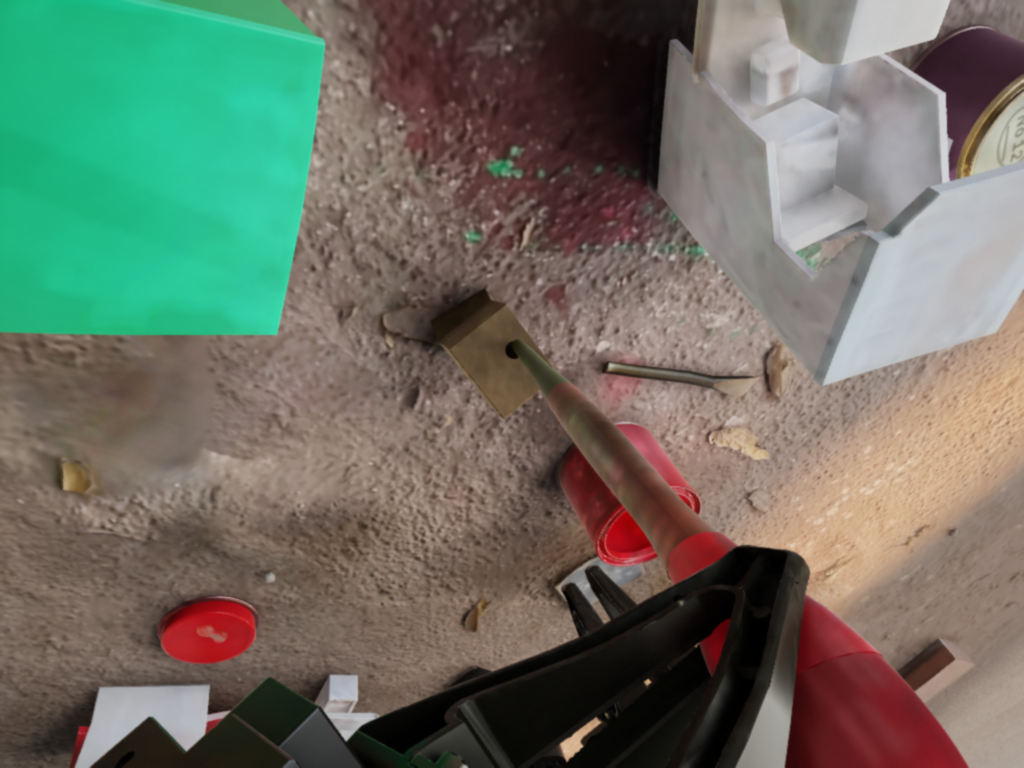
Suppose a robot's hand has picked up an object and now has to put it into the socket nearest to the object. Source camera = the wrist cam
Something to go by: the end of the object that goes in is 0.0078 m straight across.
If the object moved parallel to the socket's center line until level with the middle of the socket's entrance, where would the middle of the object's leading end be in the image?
[514, 341]
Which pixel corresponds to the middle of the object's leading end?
[516, 342]
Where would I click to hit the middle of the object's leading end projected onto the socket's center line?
[515, 350]
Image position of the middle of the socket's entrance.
[514, 350]
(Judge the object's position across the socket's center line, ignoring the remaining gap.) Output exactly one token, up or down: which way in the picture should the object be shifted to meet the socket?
down
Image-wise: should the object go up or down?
Down
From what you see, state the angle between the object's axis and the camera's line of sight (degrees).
14°
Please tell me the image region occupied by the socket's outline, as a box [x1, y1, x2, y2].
[505, 340, 523, 359]
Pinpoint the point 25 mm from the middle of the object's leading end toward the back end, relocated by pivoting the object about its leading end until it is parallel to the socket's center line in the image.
[527, 347]
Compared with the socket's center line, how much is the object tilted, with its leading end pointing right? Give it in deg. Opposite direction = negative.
4
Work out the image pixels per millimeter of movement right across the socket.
1.9
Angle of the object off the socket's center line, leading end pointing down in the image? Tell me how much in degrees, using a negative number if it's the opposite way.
-5
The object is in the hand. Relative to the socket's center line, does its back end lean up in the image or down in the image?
Down
